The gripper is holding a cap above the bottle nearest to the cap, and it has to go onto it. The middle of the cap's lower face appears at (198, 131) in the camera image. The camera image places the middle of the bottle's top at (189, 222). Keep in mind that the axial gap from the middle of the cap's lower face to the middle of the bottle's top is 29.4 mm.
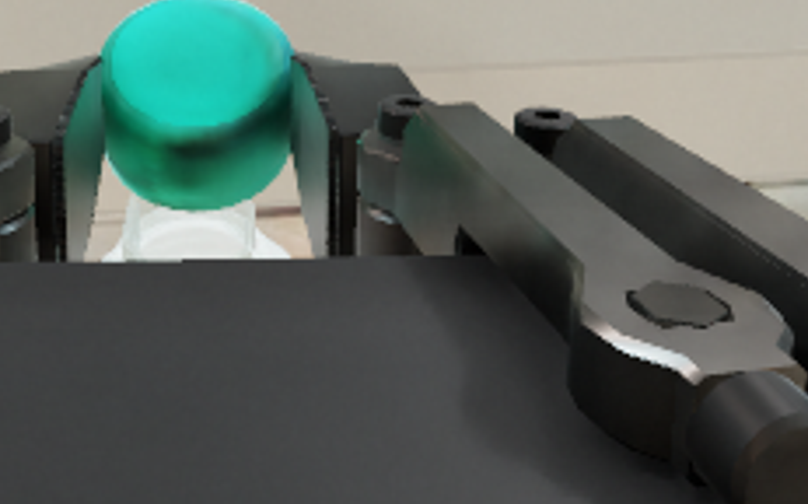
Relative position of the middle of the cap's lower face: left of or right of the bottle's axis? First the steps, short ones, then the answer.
Leading end at (198, 131), bottle at (189, 222)
Gap along the axis ≈ 29.4 mm
Pushed straight on, it lands at (200, 235)
Its miss has a component of 11.2 px right
Scale that way ≈ 5.49 px/mm
Offset = 11.2 / 5.49 = 2.0 mm
So: right

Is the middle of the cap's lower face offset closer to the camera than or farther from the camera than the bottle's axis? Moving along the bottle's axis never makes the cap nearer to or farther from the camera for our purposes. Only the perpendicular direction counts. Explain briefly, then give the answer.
Leading end at (198, 131), bottle at (189, 222)
Gap along the axis ≈ 29.4 mm
Pushed straight on, it lands at (200, 235)
Its miss has a component of 13.3 px closer to the camera
Scale that way ≈ 4.69 px/mm
Offset = 13.3 / 4.69 = 2.8 mm
So: closer
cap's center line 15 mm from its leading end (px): (197, 70)
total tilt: 2°
